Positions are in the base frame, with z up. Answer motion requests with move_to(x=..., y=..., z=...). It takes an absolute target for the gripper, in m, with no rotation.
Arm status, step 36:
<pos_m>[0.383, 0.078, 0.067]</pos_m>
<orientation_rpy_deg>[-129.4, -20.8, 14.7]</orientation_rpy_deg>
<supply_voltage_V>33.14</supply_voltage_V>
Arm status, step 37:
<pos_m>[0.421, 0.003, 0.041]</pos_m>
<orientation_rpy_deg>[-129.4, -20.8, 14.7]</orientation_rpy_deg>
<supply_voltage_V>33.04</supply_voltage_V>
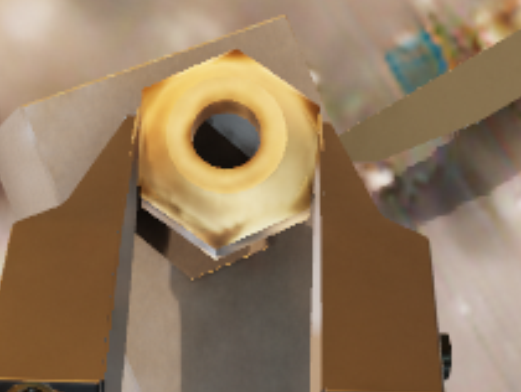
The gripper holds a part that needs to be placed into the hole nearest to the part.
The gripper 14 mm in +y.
move_to(x=0.421, y=0.017, z=0.041)
